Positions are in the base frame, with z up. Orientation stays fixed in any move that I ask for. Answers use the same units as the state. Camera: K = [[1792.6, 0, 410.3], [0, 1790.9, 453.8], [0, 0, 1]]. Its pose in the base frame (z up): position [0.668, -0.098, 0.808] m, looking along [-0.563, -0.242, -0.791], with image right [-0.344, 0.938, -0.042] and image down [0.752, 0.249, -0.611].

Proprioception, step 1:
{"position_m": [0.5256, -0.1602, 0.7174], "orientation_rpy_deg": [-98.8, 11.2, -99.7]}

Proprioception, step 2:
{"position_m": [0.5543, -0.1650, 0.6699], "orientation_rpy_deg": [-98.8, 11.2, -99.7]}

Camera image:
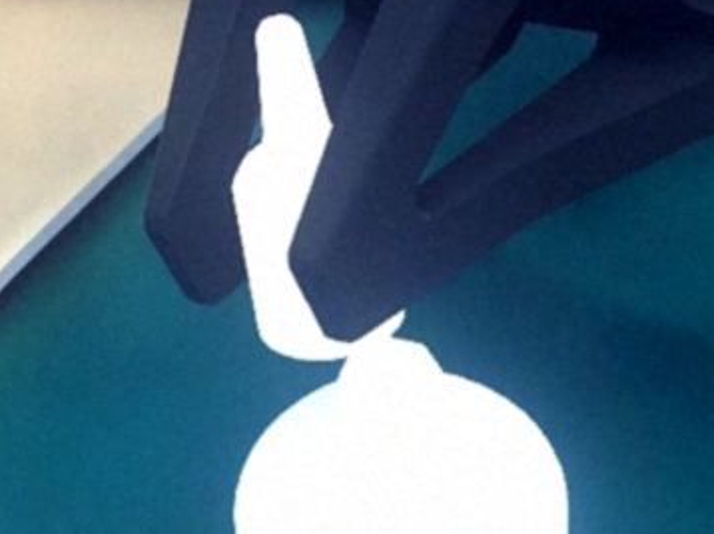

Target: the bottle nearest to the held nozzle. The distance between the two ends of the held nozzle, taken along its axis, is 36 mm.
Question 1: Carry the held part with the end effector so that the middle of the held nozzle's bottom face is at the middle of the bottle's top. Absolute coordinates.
[0.5464, -0.1618, 0.6516]

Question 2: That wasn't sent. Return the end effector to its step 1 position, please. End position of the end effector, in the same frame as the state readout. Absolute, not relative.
[0.5256, -0.1602, 0.7174]

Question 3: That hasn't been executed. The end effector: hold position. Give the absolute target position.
[0.5543, -0.1650, 0.6699]
